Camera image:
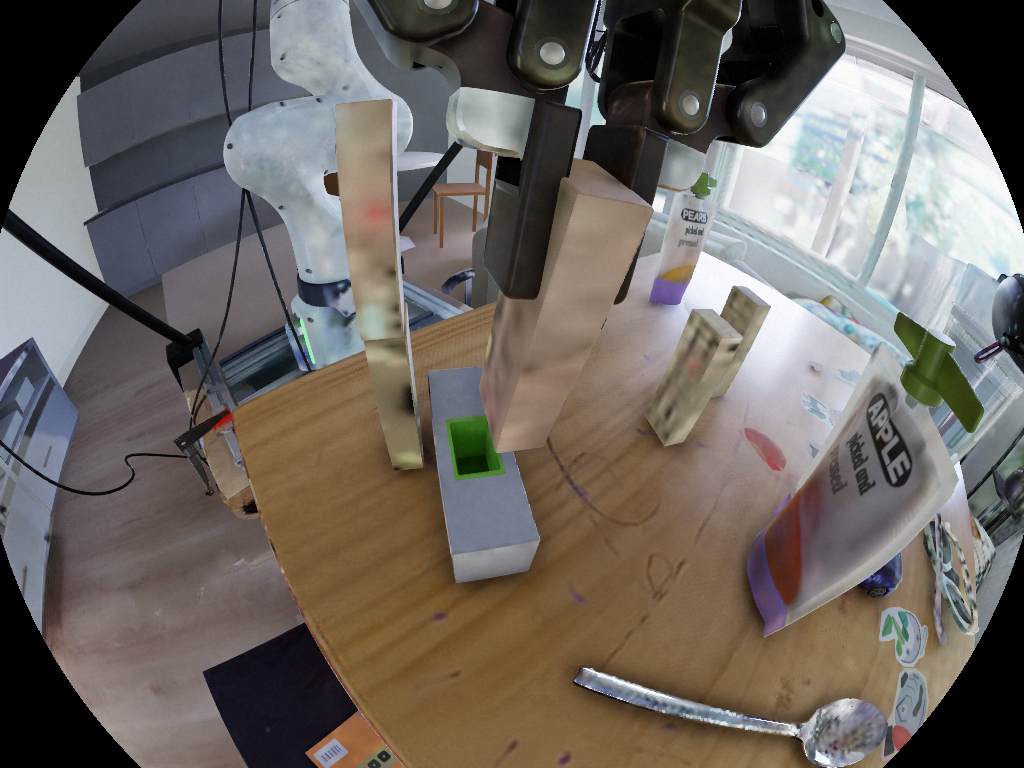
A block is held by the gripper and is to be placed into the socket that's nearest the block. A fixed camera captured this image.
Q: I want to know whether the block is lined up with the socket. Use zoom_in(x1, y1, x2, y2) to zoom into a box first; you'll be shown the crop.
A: zoom_in(280, 130, 830, 680)
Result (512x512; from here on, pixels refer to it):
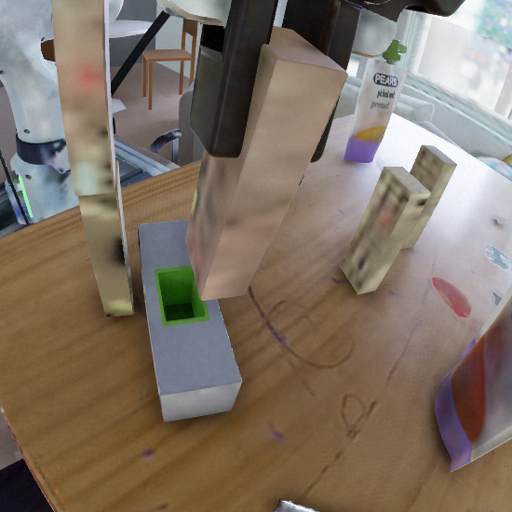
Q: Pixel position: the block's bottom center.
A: (213, 266)
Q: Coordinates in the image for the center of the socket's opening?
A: (180, 293)
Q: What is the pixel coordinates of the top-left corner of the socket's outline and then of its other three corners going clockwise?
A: (157, 272), (193, 269), (205, 316), (165, 321)
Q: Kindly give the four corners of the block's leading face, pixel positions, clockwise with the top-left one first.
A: (184, 239), (224, 236), (245, 295), (200, 301)
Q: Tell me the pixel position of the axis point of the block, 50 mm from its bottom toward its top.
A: (254, 142)
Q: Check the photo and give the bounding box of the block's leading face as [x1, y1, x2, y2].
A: [184, 236, 245, 301]
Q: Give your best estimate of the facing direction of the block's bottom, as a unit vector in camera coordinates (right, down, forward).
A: [-0.19, 0.64, 0.74]
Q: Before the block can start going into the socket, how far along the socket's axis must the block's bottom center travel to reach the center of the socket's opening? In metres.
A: 0.0307 m
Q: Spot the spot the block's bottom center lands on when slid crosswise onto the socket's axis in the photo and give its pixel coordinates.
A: (182, 240)
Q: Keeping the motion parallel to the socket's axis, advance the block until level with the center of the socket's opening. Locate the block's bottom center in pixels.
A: (207, 318)
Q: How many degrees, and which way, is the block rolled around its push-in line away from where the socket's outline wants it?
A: 2.3° counterclockwise.
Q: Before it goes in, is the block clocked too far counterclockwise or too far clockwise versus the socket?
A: counterclockwise
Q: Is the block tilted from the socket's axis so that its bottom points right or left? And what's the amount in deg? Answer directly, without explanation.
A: Left, 6.0°
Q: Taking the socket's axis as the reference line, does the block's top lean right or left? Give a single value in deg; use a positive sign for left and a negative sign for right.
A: -6.0
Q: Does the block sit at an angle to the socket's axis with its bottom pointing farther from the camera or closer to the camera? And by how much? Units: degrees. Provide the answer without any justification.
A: Farther, 7.5°
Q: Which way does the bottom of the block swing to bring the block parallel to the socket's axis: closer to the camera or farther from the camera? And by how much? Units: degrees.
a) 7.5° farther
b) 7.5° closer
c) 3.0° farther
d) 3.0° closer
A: b
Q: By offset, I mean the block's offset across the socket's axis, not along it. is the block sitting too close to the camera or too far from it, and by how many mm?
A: too close to the camera, 12.0 mm
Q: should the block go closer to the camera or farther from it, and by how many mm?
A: farther from the camera, 12.0 mm
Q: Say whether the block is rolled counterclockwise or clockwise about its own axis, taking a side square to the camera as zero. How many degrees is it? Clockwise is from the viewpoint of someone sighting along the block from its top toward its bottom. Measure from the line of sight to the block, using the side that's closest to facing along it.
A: Counterclockwise, 29.3°
